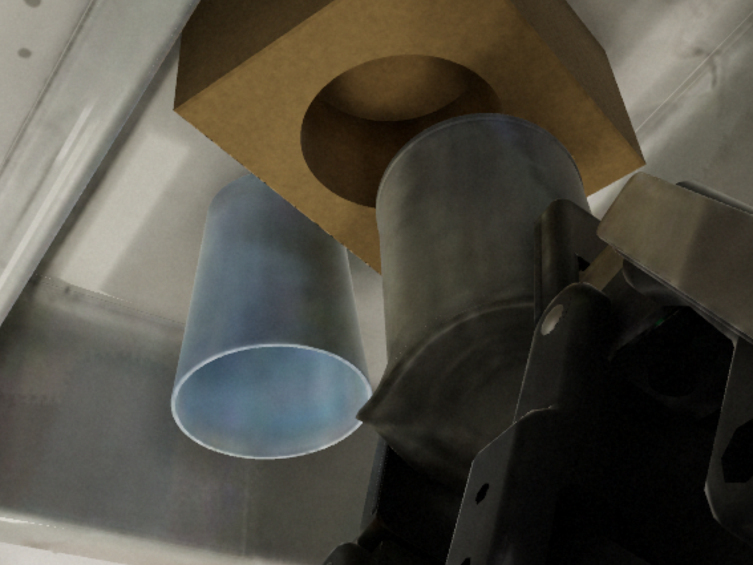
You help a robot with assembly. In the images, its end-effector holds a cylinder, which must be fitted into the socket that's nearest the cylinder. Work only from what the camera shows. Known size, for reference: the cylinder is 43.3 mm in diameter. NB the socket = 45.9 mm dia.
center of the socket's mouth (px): [404, 137]
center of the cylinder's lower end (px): [480, 205]
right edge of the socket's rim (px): [506, 121]
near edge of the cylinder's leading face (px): [467, 113]
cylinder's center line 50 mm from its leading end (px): [512, 362]
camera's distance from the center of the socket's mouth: 23.8 cm
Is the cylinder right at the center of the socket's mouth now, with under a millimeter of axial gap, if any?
no
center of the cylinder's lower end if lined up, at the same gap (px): [413, 210]
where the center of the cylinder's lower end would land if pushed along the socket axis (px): [466, 132]
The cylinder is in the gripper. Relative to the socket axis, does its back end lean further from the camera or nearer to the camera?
nearer
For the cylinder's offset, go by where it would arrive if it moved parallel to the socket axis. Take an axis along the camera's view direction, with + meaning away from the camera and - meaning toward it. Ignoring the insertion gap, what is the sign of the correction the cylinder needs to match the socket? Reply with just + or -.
-
